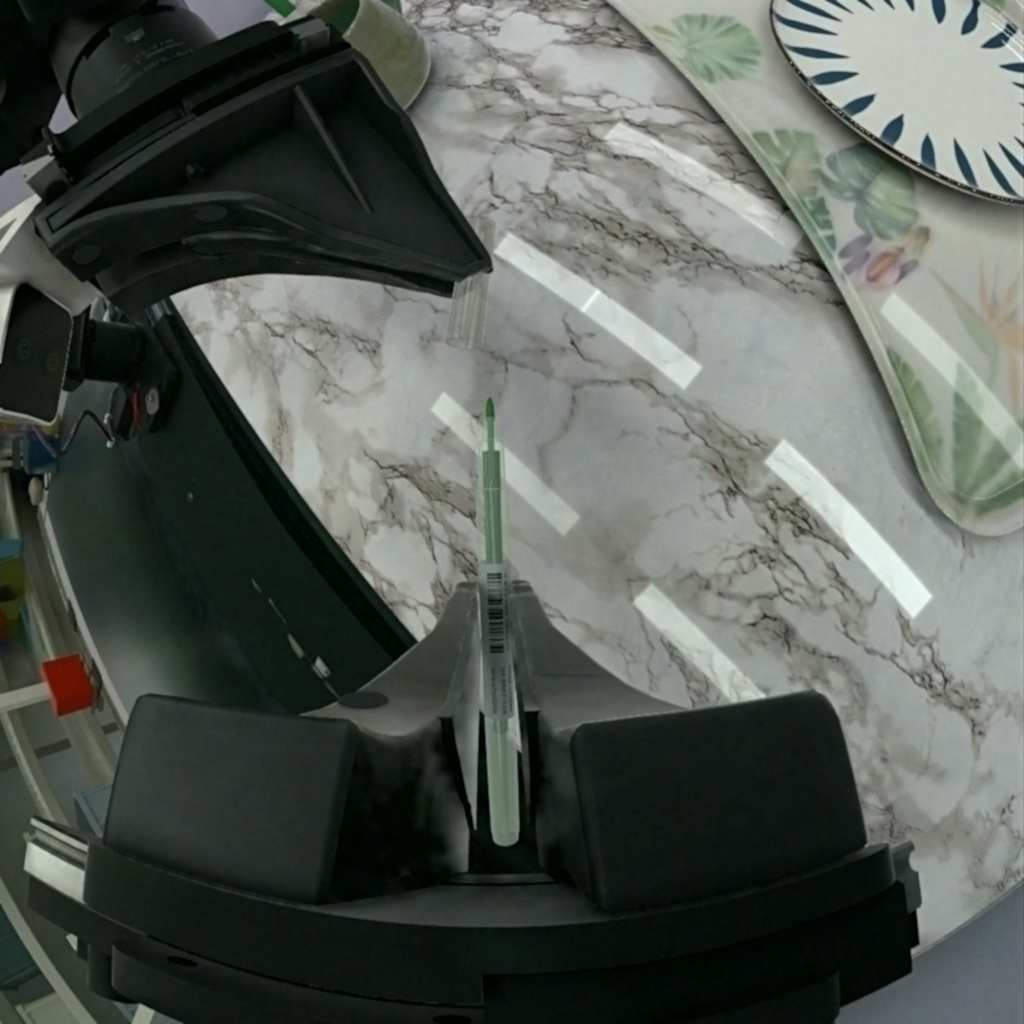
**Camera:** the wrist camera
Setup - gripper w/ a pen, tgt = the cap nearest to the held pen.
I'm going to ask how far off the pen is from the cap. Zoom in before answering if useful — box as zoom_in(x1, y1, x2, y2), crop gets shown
zoom_in(390, 270, 600, 480)
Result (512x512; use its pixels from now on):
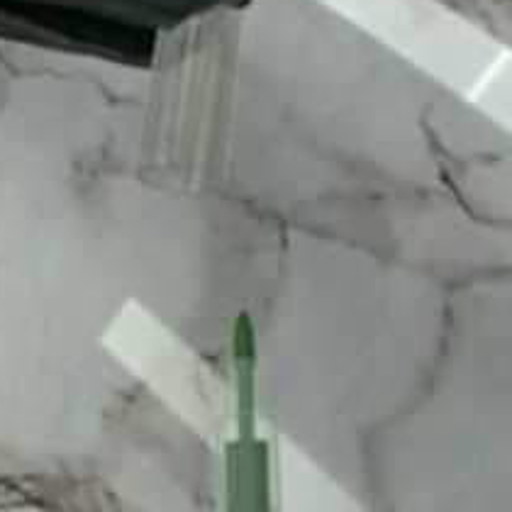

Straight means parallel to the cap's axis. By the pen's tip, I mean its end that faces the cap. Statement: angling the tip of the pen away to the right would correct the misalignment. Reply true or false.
true

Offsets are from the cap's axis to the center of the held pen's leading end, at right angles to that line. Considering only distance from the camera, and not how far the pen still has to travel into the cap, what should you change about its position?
Move it closer to the camera

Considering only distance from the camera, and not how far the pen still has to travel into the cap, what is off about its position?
It is too far from the camera

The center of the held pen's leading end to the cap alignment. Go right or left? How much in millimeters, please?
9 mm left

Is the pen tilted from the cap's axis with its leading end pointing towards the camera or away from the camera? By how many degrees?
3° towards

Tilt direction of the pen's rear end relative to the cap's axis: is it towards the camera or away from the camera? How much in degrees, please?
3° away
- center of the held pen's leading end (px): [243, 309]
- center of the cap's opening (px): [179, 180]
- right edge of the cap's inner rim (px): [216, 184]
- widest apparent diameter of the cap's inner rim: 74 px
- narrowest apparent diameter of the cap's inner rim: 23 px
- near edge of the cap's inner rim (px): [179, 168]
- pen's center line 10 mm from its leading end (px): [245, 391]
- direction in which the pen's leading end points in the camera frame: [-0.03, -1.00, -0.06]
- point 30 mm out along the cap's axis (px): [147, 436]
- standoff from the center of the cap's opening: 12 mm
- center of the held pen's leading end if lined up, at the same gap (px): [165, 283]
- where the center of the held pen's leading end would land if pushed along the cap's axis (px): [254, 212]
